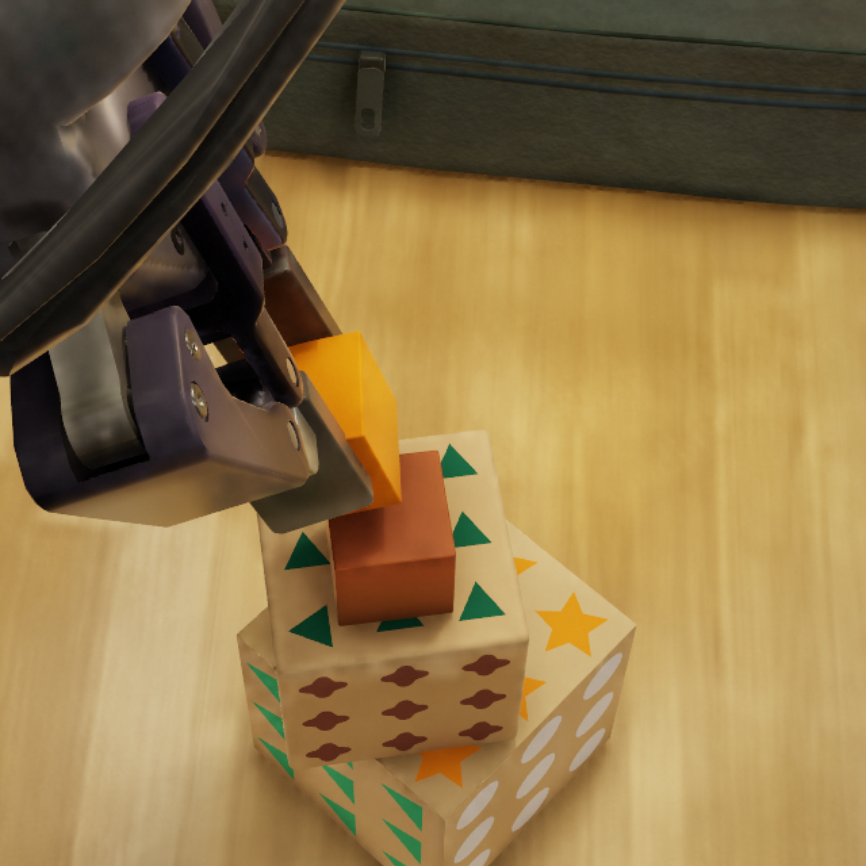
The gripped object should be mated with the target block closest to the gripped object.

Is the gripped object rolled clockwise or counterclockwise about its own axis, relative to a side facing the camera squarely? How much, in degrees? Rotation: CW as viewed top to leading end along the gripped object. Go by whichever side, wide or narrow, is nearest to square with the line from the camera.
Clockwise, 23.7°
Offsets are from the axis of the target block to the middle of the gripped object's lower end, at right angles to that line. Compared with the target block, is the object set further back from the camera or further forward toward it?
Further back
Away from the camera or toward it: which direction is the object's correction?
Toward the camera.
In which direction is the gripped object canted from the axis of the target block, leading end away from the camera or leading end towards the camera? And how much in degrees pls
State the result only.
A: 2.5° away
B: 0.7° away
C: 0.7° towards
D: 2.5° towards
D
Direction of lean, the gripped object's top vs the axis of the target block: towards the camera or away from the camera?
Away
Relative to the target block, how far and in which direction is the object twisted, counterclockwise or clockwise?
It's twisted 4.8° clockwise.
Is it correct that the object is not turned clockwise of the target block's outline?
No
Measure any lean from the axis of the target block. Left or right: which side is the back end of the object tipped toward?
Left
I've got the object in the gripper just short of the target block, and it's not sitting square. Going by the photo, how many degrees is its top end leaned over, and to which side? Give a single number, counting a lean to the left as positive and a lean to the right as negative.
16.6°
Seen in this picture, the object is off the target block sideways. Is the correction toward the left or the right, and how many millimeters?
Toward the right, 9.4 mm
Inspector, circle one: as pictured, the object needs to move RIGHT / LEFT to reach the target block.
Right
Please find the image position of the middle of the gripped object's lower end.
(340, 463)
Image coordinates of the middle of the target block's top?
(387, 508)
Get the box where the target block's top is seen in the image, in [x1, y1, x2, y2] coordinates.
[320, 448, 457, 570]
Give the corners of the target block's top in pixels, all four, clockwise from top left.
(320, 461), (439, 448), (457, 556), (334, 570)
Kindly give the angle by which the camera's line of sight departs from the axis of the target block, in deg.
30.0°
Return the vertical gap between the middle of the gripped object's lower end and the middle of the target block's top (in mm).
4.9 mm
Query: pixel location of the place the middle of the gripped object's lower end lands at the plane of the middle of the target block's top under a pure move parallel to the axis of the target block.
(340, 476)
